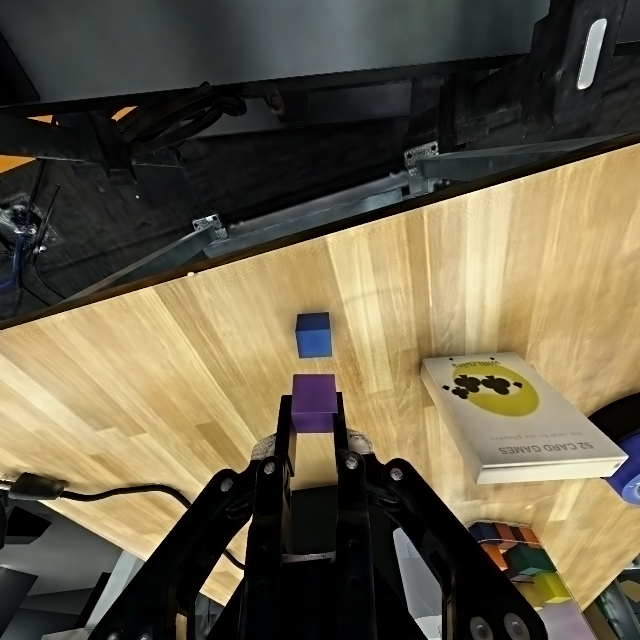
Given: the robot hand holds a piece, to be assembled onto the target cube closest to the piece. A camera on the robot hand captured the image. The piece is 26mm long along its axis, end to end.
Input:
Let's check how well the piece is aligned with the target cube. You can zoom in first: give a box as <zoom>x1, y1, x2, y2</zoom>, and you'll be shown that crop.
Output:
<zoom>220, 310, 390, 480</zoom>
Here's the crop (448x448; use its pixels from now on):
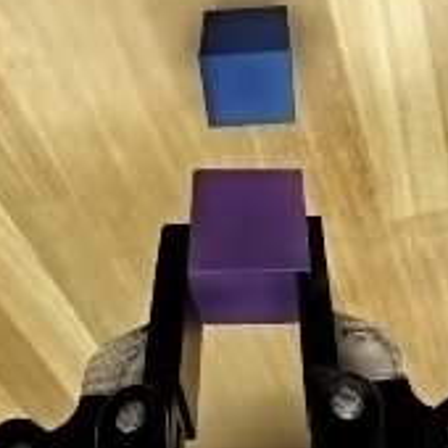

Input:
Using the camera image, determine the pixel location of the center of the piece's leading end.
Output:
(247, 198)

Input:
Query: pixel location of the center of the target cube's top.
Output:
(248, 91)

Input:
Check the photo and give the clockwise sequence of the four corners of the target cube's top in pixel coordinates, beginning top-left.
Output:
(197, 56), (292, 49), (296, 124), (208, 129)

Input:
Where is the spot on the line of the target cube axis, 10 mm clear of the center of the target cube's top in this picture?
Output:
(248, 113)

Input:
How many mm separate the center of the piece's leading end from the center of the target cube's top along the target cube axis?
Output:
32.5 mm

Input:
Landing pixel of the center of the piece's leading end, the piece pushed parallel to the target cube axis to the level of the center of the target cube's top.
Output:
(247, 115)

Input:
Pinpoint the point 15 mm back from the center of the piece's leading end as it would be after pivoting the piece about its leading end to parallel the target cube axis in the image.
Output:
(246, 247)

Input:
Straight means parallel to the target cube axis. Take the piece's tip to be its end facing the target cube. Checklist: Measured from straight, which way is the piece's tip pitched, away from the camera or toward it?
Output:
The tip is pitched 11.9° toward the camera.

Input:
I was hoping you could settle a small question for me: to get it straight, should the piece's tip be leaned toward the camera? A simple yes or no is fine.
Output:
No

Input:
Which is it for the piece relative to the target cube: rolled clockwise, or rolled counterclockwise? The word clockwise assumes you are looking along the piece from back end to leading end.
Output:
clockwise

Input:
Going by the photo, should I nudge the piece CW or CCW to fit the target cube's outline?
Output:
Nudge it 5.6° CCW.

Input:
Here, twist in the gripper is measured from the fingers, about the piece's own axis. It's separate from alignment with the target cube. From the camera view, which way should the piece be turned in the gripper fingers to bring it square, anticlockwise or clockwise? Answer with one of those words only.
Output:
anticlockwise

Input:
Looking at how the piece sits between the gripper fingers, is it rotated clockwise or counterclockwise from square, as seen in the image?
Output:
Clockwise

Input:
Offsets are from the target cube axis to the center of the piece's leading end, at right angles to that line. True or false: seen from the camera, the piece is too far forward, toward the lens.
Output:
False

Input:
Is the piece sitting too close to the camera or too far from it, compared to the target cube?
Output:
Too far

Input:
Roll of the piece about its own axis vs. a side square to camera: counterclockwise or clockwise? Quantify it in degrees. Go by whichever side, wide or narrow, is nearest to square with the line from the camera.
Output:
1.3 deg clockwise

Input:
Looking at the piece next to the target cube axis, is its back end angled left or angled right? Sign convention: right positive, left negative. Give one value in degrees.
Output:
0.9

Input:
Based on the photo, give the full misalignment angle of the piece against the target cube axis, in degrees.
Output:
11.9
